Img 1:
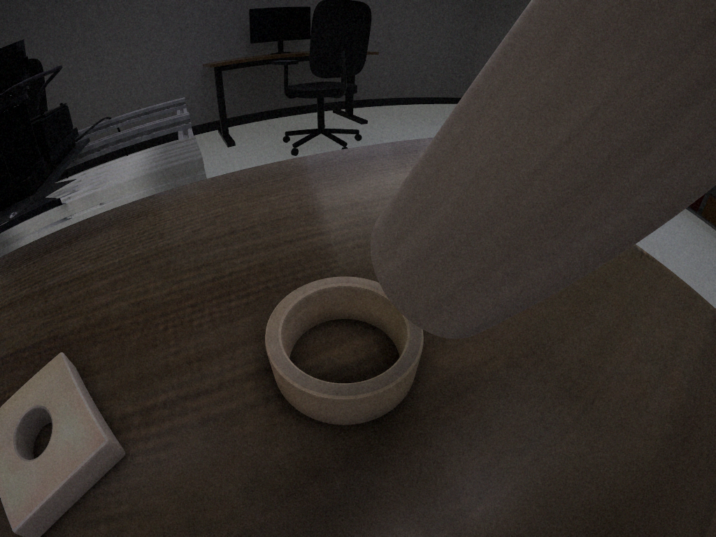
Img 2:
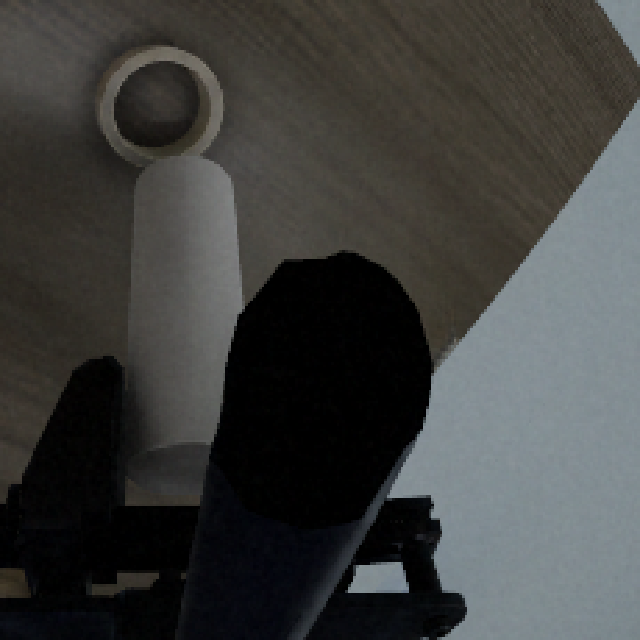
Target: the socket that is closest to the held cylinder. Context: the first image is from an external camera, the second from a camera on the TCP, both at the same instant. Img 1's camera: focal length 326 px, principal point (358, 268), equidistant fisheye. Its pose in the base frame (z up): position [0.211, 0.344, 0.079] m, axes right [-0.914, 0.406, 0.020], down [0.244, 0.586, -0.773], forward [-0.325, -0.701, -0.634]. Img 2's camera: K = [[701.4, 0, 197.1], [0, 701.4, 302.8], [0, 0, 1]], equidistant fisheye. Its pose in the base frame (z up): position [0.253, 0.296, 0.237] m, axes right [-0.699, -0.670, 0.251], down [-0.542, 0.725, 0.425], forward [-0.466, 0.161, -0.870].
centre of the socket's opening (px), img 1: (344, 326)
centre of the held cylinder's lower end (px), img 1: (441, 263)
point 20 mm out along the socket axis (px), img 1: (343, 265)
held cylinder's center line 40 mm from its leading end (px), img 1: (611, 106)
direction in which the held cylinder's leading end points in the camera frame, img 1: [-0.35, 0.45, 0.82]
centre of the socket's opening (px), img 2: (163, 110)
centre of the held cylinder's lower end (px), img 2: (183, 191)
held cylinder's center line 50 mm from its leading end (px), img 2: (186, 327)
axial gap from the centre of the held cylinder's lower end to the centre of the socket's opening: 26.7 mm
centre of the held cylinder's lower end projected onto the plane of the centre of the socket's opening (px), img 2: (165, 169)
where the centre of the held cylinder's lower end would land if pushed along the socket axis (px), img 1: (420, 349)
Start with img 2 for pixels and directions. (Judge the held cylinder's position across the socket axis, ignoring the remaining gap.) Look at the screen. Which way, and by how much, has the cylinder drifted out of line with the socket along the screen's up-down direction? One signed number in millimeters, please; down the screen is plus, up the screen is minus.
+20.0 mm
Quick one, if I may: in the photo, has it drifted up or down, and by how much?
Down, 20.0 mm
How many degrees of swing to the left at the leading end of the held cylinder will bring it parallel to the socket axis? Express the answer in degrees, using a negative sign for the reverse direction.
11.7
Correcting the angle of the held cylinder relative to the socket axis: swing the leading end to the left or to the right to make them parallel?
left
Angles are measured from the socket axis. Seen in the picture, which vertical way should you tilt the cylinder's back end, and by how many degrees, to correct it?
Up, 25.9°
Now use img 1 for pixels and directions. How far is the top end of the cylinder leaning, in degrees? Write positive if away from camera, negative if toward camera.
-19.1°
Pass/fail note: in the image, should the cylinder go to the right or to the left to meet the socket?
To the left
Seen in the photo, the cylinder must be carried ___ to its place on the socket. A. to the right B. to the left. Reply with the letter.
B
